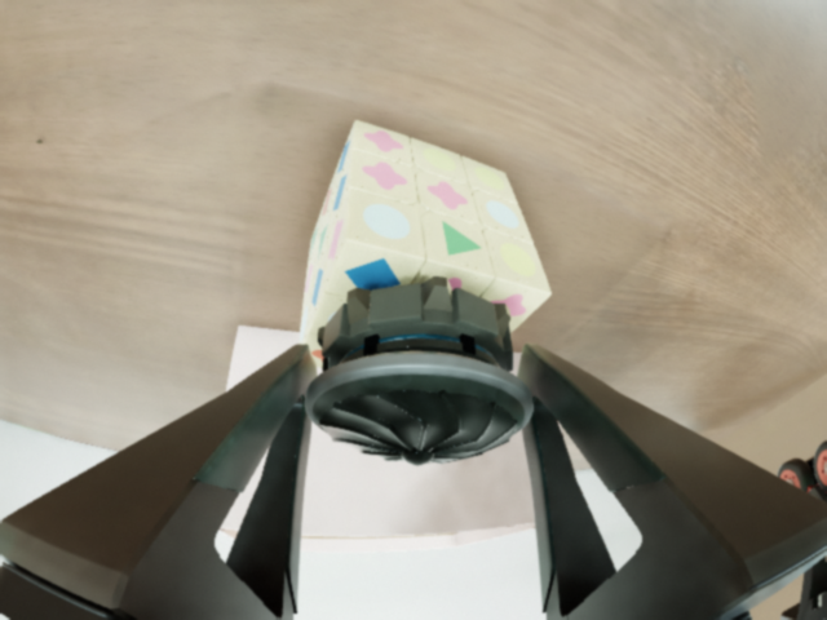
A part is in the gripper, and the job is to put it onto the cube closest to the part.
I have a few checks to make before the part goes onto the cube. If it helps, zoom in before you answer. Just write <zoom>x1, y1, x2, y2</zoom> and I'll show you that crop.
<zoom>200, 80, 690, 570</zoom>
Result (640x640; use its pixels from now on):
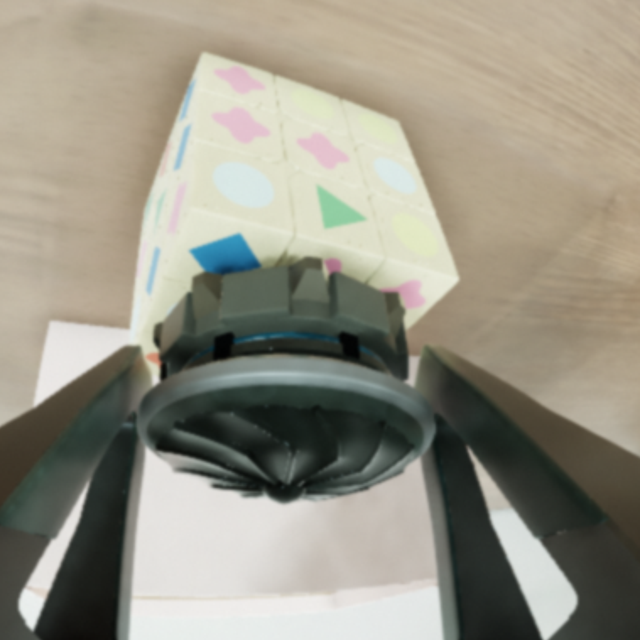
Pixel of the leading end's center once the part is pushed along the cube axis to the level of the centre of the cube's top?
[281, 313]
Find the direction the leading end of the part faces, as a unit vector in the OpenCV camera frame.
[-0.01, -0.81, 0.59]
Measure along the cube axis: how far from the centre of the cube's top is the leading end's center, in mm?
5.8 mm
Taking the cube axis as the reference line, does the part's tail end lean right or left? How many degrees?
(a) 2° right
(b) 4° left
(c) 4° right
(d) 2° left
b
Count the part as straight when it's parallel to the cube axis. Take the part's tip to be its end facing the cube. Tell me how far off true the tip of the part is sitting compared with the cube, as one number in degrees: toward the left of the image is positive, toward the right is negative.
-4°
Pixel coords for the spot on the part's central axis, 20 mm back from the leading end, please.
[285, 433]
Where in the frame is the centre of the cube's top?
[279, 331]
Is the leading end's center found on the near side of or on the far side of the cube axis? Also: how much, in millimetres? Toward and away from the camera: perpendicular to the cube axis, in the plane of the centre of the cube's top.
near side, 6.6 mm
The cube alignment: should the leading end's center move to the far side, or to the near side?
far side
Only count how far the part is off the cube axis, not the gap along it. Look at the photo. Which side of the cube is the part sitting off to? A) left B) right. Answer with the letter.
B
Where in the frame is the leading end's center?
[283, 337]
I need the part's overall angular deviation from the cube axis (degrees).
4°
